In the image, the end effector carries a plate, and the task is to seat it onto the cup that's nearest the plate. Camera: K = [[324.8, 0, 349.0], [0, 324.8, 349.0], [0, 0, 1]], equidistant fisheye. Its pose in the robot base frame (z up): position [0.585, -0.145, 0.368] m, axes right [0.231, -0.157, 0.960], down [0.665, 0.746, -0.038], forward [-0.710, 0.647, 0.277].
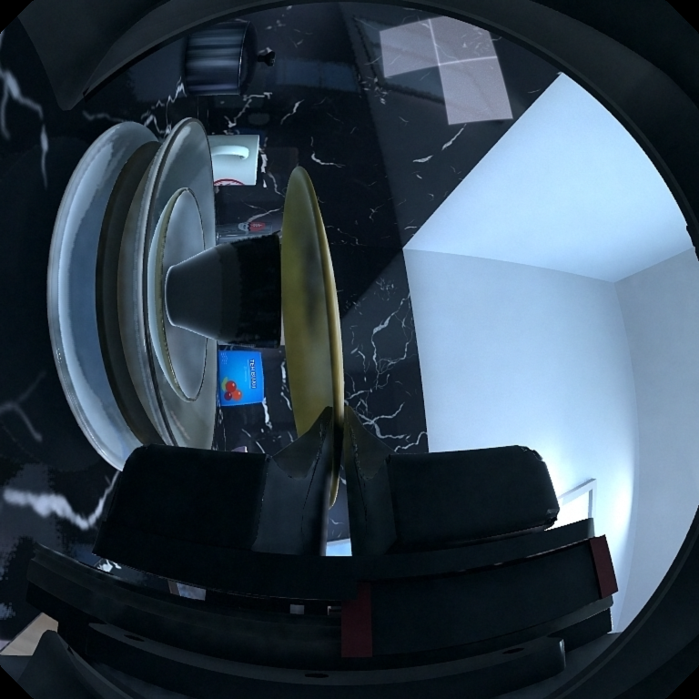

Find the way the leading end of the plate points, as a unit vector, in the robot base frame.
[0.03, 0.05, -1.00]

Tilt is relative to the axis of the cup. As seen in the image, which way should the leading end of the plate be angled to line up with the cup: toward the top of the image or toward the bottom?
top

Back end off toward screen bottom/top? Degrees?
Toward screen top, 3°

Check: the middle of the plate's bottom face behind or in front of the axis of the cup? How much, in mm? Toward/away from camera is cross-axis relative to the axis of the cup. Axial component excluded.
Unclear from this view: somewhere between 30 mm in front and 0 mm. I'd look again from closer, or from another side.

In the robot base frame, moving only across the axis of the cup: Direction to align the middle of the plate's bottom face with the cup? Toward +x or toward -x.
-x

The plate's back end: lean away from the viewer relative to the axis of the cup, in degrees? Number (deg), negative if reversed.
0

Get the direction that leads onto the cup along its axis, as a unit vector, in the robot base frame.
[0.00, 0.00, -1.00]
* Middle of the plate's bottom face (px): (295, 339)
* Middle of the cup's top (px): (277, 291)
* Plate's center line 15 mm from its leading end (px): (317, 337)
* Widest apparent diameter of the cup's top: 114 px
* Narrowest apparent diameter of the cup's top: 7 px
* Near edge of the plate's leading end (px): (331, 363)
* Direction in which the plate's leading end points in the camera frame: [-0.96, 0.09, -0.26]
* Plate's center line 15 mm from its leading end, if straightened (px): (317, 338)
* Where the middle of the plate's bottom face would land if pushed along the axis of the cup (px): (278, 340)
